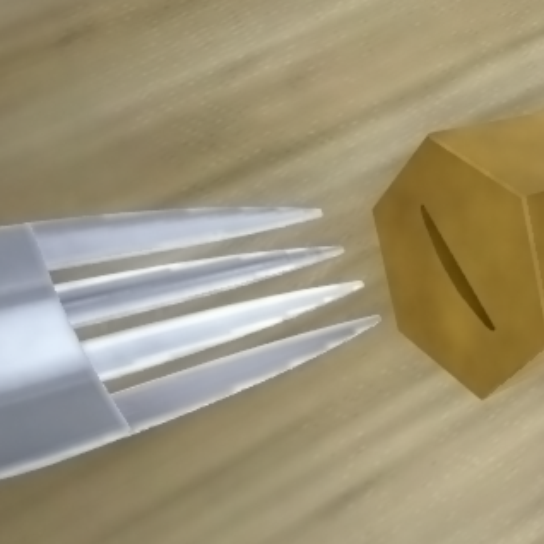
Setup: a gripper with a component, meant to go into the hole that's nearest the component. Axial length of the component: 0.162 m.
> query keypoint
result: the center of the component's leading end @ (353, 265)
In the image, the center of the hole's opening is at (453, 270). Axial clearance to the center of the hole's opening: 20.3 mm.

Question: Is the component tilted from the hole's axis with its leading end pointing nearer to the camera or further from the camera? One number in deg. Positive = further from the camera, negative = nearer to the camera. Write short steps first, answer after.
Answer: Leading end at (353, 265)
30 mm back along its center line: (130, 321)
If it were straight, that would be at (126, 331)
The difference has a component of 5.9 px nearer to the camera
At about 3.33 px/mm, that's 5.9 / 3.33 = 1.8 mm
Its rear end leans asin(1.8 / 30) = 3° that way, so its leading end points further from the camera
Final answer: +3
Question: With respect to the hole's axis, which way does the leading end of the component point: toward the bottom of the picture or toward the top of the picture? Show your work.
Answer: Leading end at (353, 265)
30 mm back along its center line: (130, 321)
If it were straight, that would be at (126, 331)
The difference has a component of 8.7 px toward the top of the picture
At about 8.99 px/mm, that's 8.7 / 8.99 = 1.0 mm
Its rear end leans asin(1.0 / 30) = 2° that way, so its leading end points toward the bottom of the picture
Final answer: Down
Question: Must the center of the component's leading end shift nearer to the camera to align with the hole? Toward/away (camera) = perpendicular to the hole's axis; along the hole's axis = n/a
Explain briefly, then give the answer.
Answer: Leading end at (353, 265), hole at (453, 270)
Gap along the axis ≈ 20.3 mm
Pushed straight in, it lands at (466, 231)
Its miss has a component of 24.5 px nearer to the camera
Scale that way ≈ 4.02 px/mm
Offset = 24.5 / 4.02 = 6.1 mm
Final answer: No
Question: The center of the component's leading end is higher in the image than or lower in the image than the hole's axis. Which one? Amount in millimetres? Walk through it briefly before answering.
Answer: Leading end at (353, 265), hole at (453, 270)
Gap along the axis ≈ 20.3 mm
Pushed straight in, it lands at (466, 231)
Its miss has a component of 33.3 px toward the top of the picture
Scale that way ≈ 6.49 px/mm
Offset = 33.3 / 6.49 = 5.1 mm
Final answer: Higher, 5.1 mm
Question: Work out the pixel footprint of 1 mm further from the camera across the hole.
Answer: 3.9
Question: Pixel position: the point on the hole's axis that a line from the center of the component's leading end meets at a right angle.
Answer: (342, 307)
